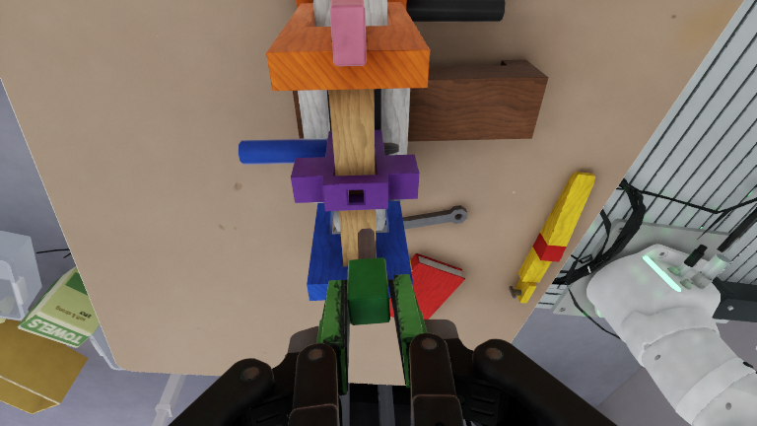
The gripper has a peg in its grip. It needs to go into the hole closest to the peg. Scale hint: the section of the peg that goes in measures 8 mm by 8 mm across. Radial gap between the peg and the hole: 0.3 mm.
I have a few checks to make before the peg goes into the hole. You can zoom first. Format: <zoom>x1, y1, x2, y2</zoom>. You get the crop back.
<zoom>330, 150, 450, 270</zoom>
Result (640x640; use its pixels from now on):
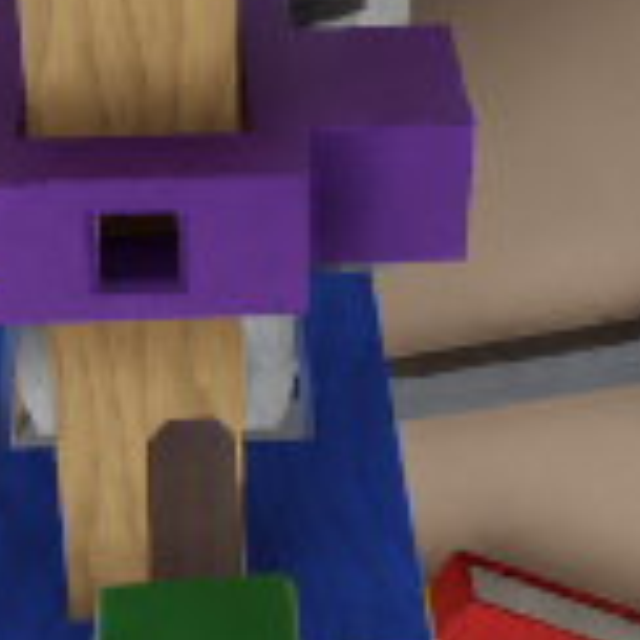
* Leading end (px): (193, 438)
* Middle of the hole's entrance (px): (137, 252)
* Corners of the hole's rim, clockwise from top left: (90, 216), (181, 213), (183, 287), (95, 290)
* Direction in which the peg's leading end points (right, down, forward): [-0.05, -0.55, 0.83]
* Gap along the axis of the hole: 27.3 mm
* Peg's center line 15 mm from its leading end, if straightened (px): (197, 549)
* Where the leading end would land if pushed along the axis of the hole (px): (186, 269)
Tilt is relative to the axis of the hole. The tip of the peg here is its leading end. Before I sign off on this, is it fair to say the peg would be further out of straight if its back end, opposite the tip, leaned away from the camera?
No
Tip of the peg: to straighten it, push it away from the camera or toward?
Toward
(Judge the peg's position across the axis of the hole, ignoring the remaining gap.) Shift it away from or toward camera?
Toward
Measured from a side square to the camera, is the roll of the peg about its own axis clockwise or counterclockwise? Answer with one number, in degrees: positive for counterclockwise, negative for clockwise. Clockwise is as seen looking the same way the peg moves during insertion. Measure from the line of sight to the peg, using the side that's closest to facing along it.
3
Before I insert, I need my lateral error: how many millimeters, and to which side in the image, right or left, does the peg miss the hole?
5.1 mm, right
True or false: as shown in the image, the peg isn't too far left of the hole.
True
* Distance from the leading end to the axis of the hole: 5.6 mm
